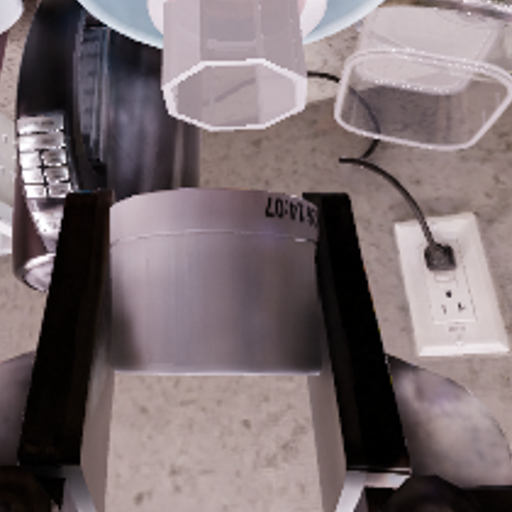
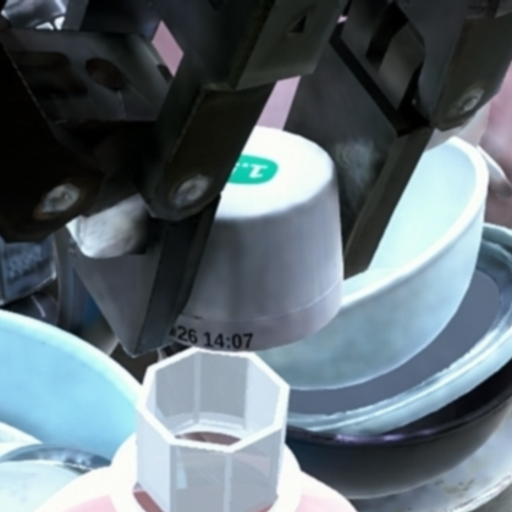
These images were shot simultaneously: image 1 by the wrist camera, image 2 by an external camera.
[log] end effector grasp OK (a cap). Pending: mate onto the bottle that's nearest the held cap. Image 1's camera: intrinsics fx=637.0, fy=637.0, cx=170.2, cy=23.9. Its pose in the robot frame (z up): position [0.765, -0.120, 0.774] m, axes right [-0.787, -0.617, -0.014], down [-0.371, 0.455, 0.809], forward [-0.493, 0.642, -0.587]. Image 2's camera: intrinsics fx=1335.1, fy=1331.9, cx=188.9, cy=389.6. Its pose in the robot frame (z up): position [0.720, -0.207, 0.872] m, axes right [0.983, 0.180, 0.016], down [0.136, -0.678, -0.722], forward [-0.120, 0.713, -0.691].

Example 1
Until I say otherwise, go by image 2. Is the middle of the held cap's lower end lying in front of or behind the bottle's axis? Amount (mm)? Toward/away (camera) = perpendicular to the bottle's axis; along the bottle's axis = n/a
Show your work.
Image 2: leading end at (240, 295), bottle at (213, 396)
Image 1: leading end at (213, 211), bottle at (235, 98)
Let g be the gap along the axis, d the offset away from image 2's camera, and s the offset to the right in image 2
s ≈ 3.6 mm
In image 2 it looks 15.7 mm out along the axis: 0.72 g + 0.69 d - 0.01 s = 15.7
In image 1 it looks -4.2 mm across the axis (right is positive): -0.6 d - 0.8 s = -4.2
Solving: g = 19.7 mm, d = 2.2 mm
So: behind, 2.2 mm
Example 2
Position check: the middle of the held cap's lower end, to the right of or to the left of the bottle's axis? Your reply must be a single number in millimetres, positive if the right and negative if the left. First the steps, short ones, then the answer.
Leading end at (240, 295), bottle at (213, 396)
Gap along the axis ≈ 19.7 mm
Pushed straight on, it lands at (235, 387)
Its miss has a component of 21.9 px to the right
Scale that way ≈ 6.11 px/mm
Offset = 21.9 / 6.11 = 3.6 mm
So: 3.6
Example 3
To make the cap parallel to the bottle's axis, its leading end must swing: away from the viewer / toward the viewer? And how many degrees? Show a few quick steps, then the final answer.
If it were straight, the cap would be seen about 50° from end-on
It's seen about 57° from end-on
Its back end leans 57 - 50 = 7° away from the viewer, so its leading end points toward the viewer
So: away, 7°
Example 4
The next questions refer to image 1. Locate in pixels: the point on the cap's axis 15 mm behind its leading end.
(215, 319)
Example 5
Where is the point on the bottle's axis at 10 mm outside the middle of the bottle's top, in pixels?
(237, 152)
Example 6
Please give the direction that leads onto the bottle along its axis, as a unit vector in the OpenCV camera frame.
[0.01, -0.81, 0.59]
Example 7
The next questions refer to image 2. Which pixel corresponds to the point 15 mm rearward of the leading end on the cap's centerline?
(236, 210)
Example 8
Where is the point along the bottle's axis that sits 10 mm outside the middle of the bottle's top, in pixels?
(214, 350)
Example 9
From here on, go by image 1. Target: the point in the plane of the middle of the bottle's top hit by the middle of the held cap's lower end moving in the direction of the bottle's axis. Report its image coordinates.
(210, 98)
